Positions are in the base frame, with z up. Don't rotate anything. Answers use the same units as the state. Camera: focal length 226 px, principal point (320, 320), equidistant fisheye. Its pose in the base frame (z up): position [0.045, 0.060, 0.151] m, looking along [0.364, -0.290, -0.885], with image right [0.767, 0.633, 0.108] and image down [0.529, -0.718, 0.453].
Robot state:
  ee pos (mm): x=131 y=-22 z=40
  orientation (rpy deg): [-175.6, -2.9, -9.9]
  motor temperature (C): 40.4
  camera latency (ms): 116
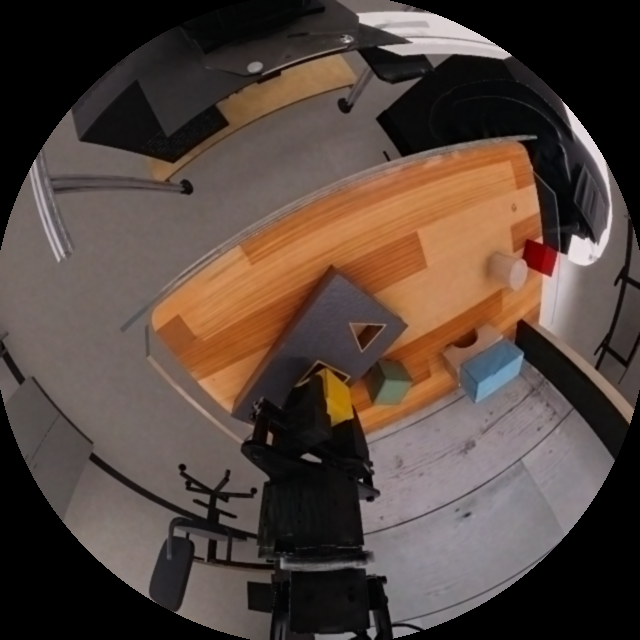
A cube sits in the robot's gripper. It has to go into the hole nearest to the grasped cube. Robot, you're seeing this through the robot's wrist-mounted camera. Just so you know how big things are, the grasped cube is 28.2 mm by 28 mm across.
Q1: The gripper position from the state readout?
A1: x=131 y=-22 z=40

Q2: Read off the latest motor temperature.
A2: 40.4 C

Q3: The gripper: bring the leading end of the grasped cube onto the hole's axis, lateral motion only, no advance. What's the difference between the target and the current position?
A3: x=2 y=-2 z=0
